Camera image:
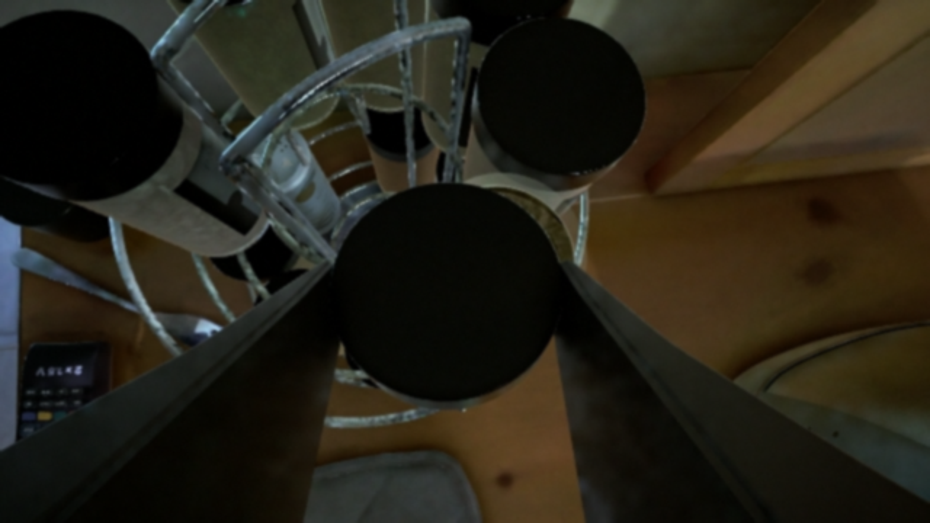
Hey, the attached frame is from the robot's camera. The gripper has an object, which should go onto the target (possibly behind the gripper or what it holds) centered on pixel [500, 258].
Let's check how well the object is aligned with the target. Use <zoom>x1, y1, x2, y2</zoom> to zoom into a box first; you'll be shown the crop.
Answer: <zoom>190, 103, 610, 523</zoom>
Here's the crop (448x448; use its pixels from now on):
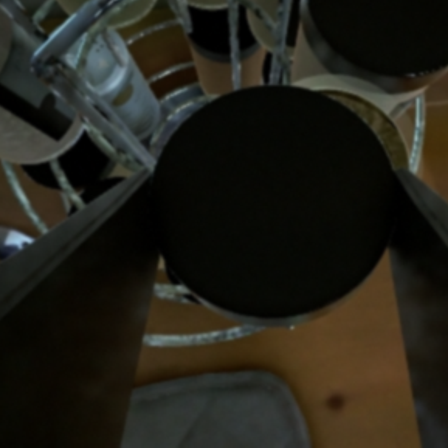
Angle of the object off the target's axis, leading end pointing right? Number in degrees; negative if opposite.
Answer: 4
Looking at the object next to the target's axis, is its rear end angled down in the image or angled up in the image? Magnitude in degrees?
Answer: Up, 13°
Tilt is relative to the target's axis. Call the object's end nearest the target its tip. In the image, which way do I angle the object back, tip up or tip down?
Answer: Tip up
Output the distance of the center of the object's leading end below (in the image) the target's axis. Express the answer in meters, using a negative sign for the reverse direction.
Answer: 0.013
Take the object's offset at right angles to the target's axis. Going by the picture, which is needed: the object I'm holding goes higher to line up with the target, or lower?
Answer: higher
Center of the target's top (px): [330, 165]
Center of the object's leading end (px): [275, 211]
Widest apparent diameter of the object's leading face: 224 px
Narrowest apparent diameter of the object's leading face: 211 px
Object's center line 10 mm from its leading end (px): [273, 193]
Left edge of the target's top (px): [248, 164]
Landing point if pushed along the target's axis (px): [271, 218]
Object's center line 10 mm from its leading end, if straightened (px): [277, 205]
